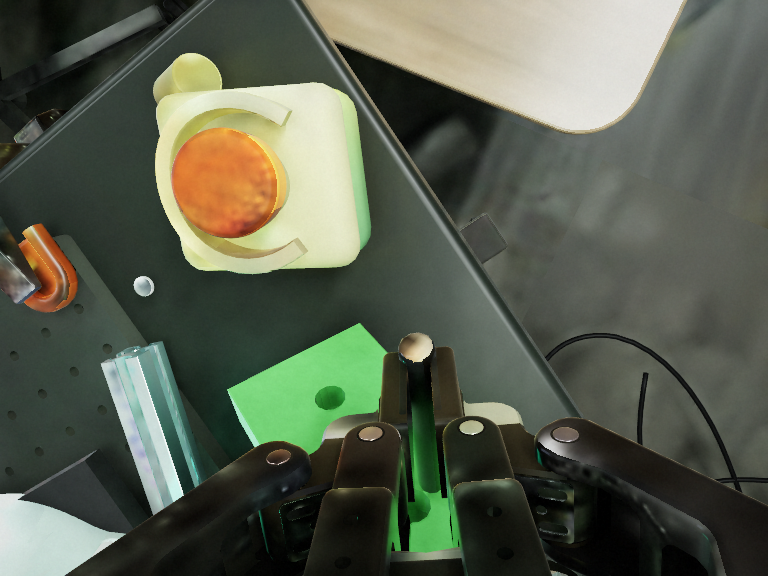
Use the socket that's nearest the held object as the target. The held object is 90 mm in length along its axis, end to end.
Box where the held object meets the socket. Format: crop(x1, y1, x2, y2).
crop(380, 390, 520, 530)
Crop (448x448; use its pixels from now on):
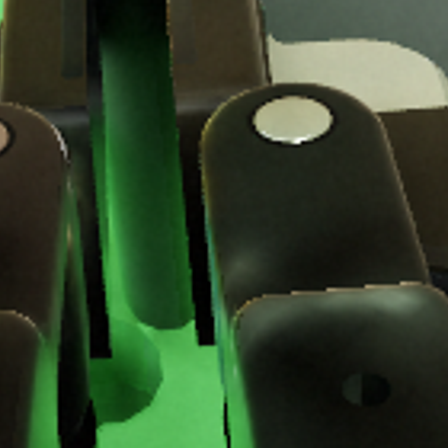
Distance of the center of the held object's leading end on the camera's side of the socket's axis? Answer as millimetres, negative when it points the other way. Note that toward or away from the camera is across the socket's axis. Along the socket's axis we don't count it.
-5.1
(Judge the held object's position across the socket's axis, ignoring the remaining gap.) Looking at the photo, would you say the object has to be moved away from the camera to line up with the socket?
No
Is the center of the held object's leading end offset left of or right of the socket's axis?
Right
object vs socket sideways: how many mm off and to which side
8.0 mm, right
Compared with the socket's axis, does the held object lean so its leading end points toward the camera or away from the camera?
Away
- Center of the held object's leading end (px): (165, 295)
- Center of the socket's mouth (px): (103, 370)
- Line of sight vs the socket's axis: 31°
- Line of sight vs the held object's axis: 22°
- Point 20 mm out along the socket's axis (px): (89, 268)
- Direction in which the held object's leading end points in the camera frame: [0.11, 0.62, 0.77]
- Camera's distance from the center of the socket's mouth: 24.6 cm
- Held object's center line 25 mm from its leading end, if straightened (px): (151, 161)
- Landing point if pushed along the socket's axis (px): (168, 322)
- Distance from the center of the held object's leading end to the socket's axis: 9.5 mm
